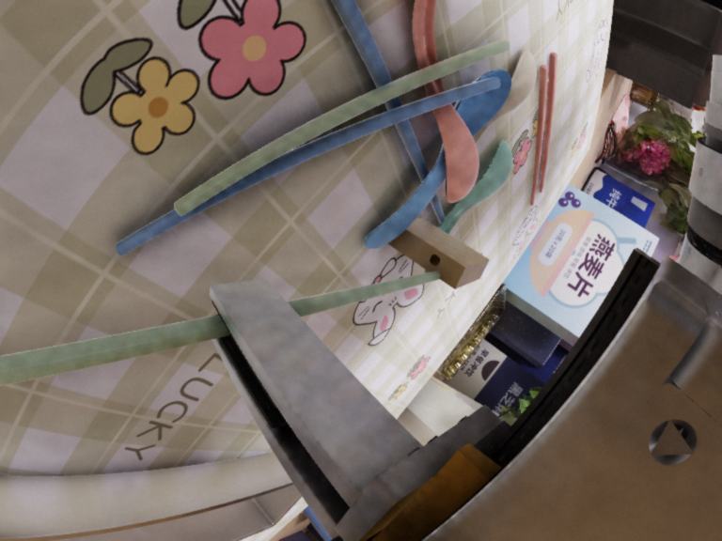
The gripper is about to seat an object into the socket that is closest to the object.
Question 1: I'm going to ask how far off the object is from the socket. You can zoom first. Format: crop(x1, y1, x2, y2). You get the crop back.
crop(390, 230, 490, 330)
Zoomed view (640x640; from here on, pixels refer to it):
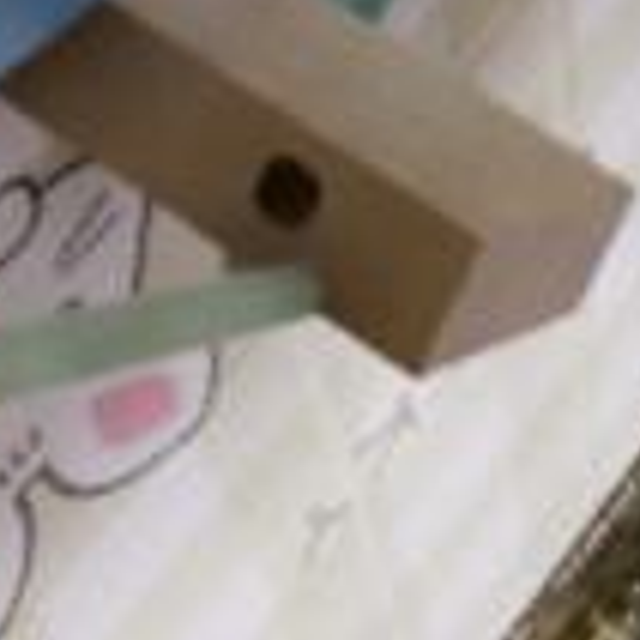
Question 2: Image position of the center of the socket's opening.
(287, 193)
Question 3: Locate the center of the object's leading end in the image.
(302, 290)
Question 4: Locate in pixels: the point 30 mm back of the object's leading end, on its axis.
(105, 338)
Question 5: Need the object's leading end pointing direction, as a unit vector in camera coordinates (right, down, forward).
[0.70, -0.12, 0.71]
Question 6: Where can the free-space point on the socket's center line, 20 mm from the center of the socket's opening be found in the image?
(174, 220)
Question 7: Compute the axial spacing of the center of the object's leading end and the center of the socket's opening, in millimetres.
2.3 mm
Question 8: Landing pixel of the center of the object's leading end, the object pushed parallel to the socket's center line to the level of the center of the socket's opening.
(314, 286)
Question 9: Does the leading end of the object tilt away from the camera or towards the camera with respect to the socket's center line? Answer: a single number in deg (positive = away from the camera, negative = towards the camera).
-3
